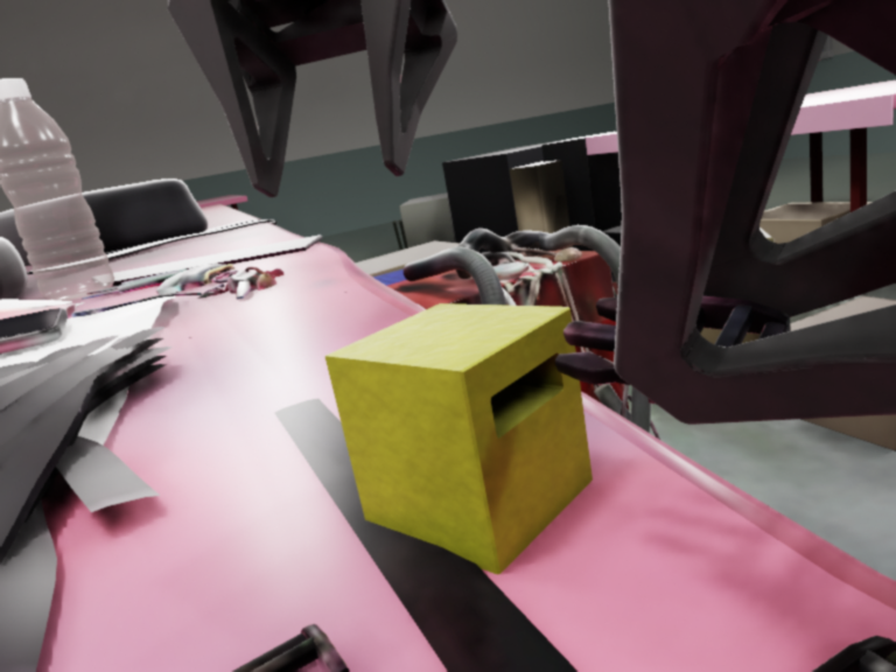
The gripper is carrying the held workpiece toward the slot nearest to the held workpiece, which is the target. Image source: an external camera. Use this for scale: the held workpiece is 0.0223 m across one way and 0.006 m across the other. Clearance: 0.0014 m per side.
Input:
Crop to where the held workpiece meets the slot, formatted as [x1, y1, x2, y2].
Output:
[420, 130, 770, 480]
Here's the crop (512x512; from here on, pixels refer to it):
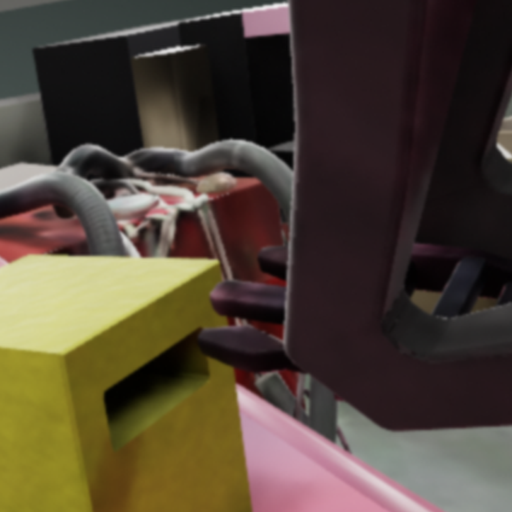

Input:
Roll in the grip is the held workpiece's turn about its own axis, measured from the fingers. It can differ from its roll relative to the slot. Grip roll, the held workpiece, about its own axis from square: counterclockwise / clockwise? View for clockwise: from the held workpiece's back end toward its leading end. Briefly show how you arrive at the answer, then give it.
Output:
Across its leading end, its midline runs from (213, 286) to (220, 306)
Square in the fingers, that would run from (213, 286) to (219, 306)
So it's rolled about 2° counterclockwise
Answer: Counterclockwise

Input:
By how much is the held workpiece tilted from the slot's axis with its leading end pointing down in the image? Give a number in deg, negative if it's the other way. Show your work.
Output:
Leading end at (216, 296)
10 mm back along its center line: (287, 306)
If it were straight, that would be at (288, 300)
The difference has a component of 5.8 px down in the image
At about 8.16 px/mm, that's 5.8 / 8.16 = 0.7 mm
Its back end leans asin(0.7 / 10) = 4° that way, so its leading end points up in the image
Answer: -4

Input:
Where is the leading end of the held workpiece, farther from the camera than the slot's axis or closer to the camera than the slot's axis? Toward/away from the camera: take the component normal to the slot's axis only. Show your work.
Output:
Leading end at (216, 296), slot at (160, 385)
Gap along the axis ≈ 9.7 mm
Pushed straight in, it lands at (154, 293)
Its miss has a component of 14.5 px closer to the camera
Scale that way ≈ 4.08 px/mm
Offset = 14.5 / 4.08 = 3.6 mm
Answer: Closer

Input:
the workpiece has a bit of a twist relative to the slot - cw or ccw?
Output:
ccw

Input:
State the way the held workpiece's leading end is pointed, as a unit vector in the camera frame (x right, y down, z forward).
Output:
[-0.75, -0.12, 0.65]
